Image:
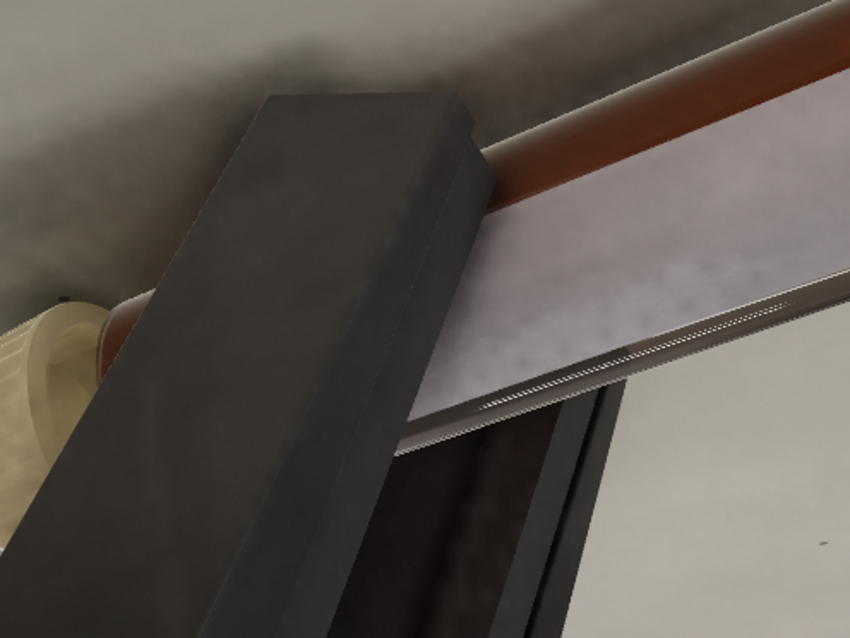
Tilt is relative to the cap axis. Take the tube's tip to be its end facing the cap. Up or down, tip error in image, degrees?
Up 4°
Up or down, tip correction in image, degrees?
Down 4°
